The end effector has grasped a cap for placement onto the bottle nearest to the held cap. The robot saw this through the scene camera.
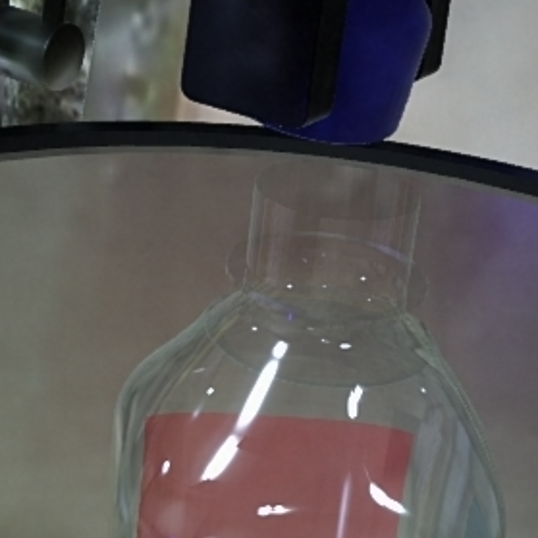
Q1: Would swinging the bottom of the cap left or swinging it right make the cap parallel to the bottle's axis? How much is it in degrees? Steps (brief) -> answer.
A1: Bottom at [298, 95]
10 mm back along its center line: [318, 36]
If it were straight, that would be at [306, 31]
The difference has a component of 12.6 px right
At about 6.75 px/mm, that's 12.6 / 6.75 = 1.9 mm
Its upper end leans asin(1.9 / 10) = 11° that way, so its bottom points left
=> right, 11°
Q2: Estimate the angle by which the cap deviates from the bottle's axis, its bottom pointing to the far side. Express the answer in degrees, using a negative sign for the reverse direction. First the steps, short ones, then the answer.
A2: If it were straight, the cap would be seen about 72° from end-on
It's seen about 67° from end-on
Its upper end leans 72 - 67 = 5° to the near side, so its bottom points to the far side
=> 5
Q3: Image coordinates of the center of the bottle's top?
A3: [337, 189]
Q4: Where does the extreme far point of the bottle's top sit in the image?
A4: [339, 161]
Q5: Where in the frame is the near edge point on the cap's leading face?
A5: [290, 136]
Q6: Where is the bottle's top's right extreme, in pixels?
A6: [421, 199]
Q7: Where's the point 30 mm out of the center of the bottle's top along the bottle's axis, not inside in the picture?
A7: [361, 0]
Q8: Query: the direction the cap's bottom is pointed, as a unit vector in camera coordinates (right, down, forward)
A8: [-0.23, 0.85, 0.47]
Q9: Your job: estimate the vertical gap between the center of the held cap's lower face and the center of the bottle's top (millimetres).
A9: 14.4 mm
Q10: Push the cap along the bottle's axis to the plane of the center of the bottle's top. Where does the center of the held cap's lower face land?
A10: [288, 183]
